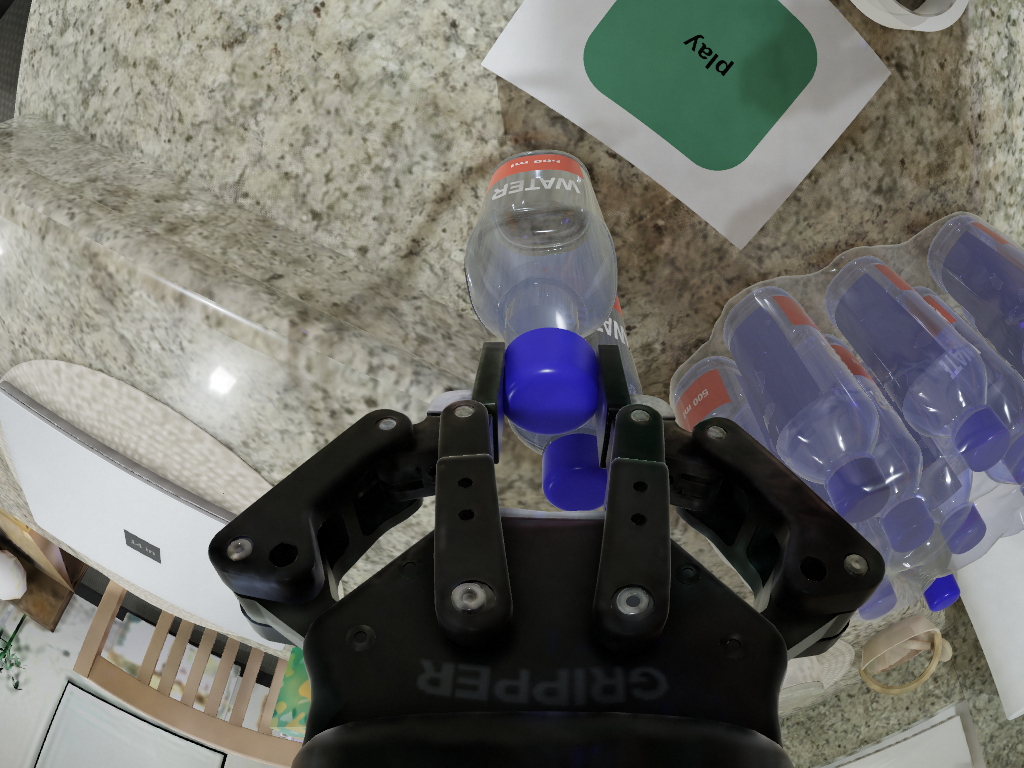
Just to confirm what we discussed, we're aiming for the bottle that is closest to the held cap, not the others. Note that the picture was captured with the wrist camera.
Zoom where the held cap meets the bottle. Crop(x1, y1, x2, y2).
crop(450, 250, 640, 440)
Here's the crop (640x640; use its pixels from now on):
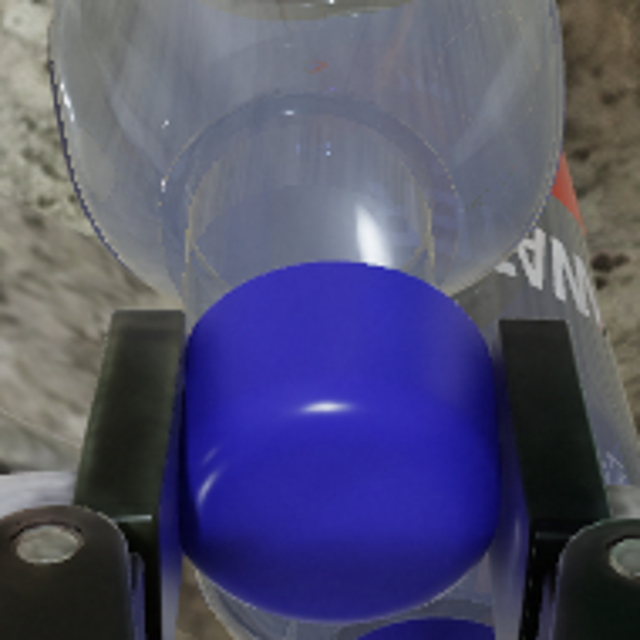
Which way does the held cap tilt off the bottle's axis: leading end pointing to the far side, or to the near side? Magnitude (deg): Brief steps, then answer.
Leading end at (335, 385)
20 mm back along its center line: (335, 533)
If it were straight, that would be at (337, 515)
The difference has a component of 19.0 px to the far side
At about 8.71 px/mm, that's 19.0 / 8.71 = 2.2 mm
Its tail end leans asin(2.2 / 20) = 6° that way, so its leading end points to the near side
Final answer: near side, 6°
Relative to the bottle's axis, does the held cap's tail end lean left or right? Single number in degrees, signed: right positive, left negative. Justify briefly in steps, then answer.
Leading end at (335, 385)
20 mm back along its center line: (335, 533)
If it were straight, that would be at (337, 515)
The difference has a component of 1.9 px left
At about 11.28 px/mm, that's 1.9 / 11.28 = 0.2 mm
Its tail end leans asin(0.2 / 20) = 1° that way, so its leading end points right
Final answer: -1
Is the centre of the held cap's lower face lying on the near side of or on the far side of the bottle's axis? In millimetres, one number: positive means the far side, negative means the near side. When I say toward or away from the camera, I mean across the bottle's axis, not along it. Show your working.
Leading end at (335, 385), bottle at (308, 298)
Gap along the axis ≈ 6.5 mm
Pushed straight on, it lands at (334, 348)
Its miss has a component of 49.5 px to the far side
Scale that way ≈ 8.44 px/mm
Offset = 49.5 / 8.44 = 5.9 mm
Final answer: 5.9
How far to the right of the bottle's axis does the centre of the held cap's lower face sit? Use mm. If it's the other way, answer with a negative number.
2.6
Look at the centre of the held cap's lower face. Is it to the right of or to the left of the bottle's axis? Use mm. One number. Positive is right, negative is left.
2.6
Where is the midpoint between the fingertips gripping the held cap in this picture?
(336, 395)
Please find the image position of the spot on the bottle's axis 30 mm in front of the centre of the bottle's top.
(307, 487)
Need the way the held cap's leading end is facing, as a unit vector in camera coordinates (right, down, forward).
[0.05, -0.69, 0.73]
